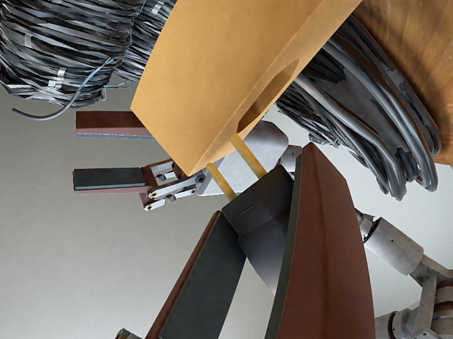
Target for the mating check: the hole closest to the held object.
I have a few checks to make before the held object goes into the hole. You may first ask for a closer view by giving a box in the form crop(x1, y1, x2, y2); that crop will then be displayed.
crop(90, 50, 370, 330)
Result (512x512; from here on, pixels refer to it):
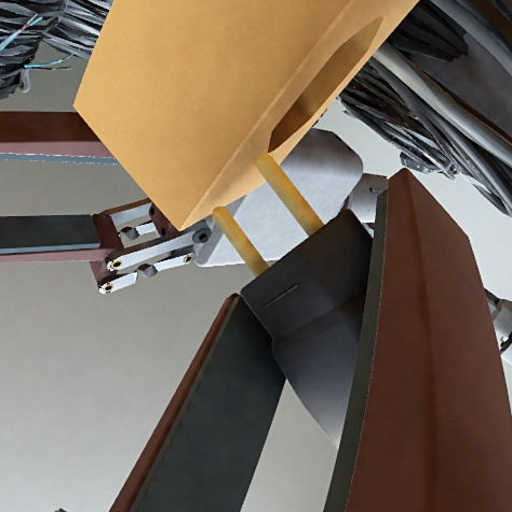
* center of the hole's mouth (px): [323, 88]
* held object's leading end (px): [236, 184]
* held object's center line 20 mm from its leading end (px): [293, 260]
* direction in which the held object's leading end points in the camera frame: [-0.59, -0.79, 0.16]
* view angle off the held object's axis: 76 degrees
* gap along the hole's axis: 0.23 cm
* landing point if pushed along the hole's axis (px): [228, 176]
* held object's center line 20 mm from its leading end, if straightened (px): [301, 253]
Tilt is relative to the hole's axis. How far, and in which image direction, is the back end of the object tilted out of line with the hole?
6° to the left
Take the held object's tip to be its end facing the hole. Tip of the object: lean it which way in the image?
Left
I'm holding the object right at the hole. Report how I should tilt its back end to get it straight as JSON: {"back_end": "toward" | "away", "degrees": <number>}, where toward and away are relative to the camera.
{"back_end": "away", "degrees": 3}
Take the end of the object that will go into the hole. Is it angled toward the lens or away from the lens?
Away from the lens
